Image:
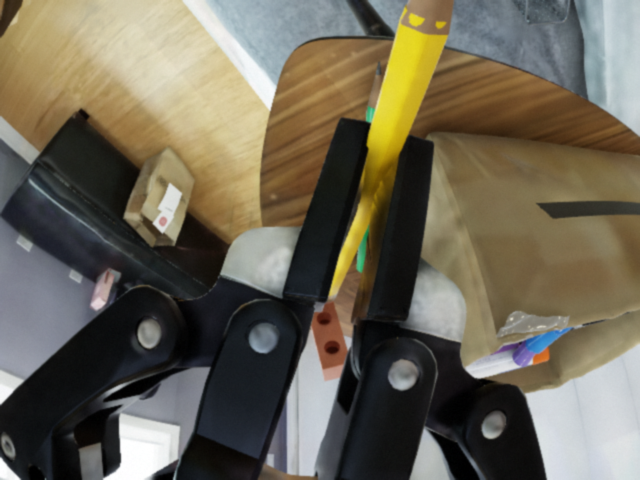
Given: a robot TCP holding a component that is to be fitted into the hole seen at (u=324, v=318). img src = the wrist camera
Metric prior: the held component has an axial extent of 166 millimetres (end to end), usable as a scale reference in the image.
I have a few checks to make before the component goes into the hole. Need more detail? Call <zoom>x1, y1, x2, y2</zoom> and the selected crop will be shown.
<zoom>290, 260, 390, 360</zoom>
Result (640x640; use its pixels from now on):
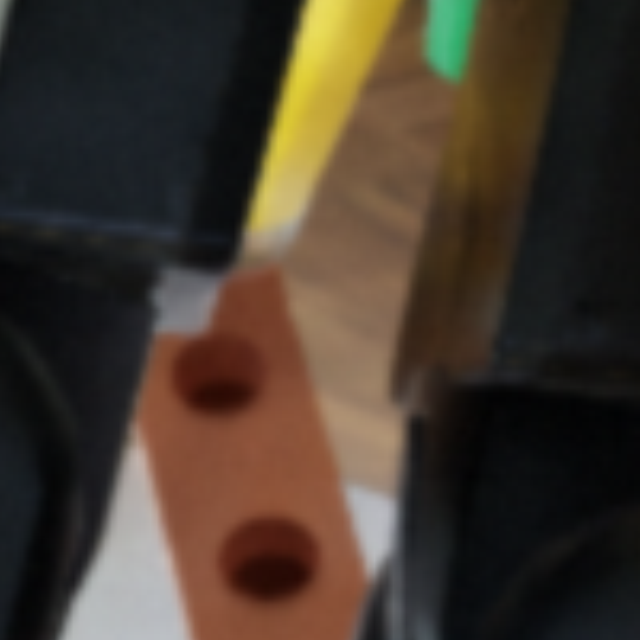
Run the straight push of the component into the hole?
Not yet. Tilt the component's tail end 5.8 degrees left and 11.9 degrees to the far side, pivoting on its leading end. Shift the component 2.5 mm left and 6.6 mm to the near side. Then push it straight in.
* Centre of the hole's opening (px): (218,373)
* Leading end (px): (238,247)
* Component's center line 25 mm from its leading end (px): (269,164)
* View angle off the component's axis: 14.9 degrees
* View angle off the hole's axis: 22.0 degrees
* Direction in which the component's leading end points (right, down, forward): [-0.07, 0.41, 0.91]
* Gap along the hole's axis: 11.3 mm
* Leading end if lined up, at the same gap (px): (213,322)
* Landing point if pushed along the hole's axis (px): (241,302)
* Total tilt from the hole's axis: 13.2 degrees
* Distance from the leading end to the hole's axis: 7.0 mm
